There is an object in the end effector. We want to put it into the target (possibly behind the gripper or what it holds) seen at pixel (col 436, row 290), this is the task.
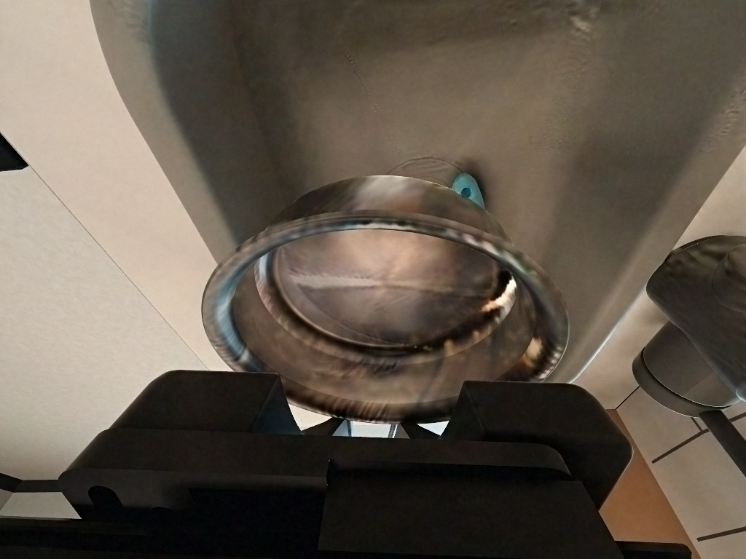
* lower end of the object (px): (383, 284)
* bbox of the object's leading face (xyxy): [269, 176, 505, 347]
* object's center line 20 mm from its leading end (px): (379, 330)
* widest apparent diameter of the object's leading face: 236 px
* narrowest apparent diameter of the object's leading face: 170 px
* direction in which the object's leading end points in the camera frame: [0.09, -0.70, 0.71]
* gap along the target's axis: 16.4 mm
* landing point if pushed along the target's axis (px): (382, 255)
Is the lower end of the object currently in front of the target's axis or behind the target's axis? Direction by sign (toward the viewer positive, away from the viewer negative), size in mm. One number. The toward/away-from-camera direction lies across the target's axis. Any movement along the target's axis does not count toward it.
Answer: 23.1
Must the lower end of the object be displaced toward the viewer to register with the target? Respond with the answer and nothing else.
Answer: no
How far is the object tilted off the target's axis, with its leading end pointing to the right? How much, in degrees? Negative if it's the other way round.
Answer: 5
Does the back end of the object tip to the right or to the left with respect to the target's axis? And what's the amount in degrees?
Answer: 5° left
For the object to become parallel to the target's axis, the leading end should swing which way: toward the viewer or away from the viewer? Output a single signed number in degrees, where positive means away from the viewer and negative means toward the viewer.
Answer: 1
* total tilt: 5°
